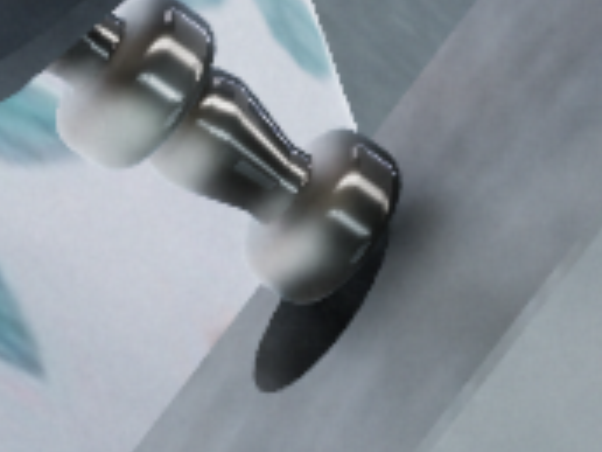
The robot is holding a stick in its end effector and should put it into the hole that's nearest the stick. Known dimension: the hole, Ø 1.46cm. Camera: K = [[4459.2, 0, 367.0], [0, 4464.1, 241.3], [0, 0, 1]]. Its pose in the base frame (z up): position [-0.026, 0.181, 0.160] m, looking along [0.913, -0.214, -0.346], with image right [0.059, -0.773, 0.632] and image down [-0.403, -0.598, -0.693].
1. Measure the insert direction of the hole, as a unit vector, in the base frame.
[0.13, -0.99, 0.00]
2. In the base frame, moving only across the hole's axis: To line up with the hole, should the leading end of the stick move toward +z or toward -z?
-z
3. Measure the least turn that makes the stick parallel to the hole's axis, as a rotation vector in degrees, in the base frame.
[0, 0, 1]
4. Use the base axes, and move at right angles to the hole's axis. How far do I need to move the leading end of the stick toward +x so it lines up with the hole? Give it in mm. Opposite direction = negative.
0.6
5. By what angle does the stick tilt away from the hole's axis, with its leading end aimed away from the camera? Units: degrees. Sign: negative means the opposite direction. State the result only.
0
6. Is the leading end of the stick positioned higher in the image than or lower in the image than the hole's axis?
Higher
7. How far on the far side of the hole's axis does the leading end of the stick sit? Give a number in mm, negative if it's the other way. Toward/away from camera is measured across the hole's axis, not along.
-2.6
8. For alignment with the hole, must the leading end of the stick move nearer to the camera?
No
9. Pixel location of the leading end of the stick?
(354, 239)
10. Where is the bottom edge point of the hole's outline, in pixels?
(259, 390)
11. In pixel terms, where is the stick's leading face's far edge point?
(331, 223)
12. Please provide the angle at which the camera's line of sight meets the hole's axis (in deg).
71 degrees
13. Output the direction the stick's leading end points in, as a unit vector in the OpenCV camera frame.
[0.77, 0.55, 0.32]
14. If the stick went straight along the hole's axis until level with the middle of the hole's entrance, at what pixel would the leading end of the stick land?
(371, 251)
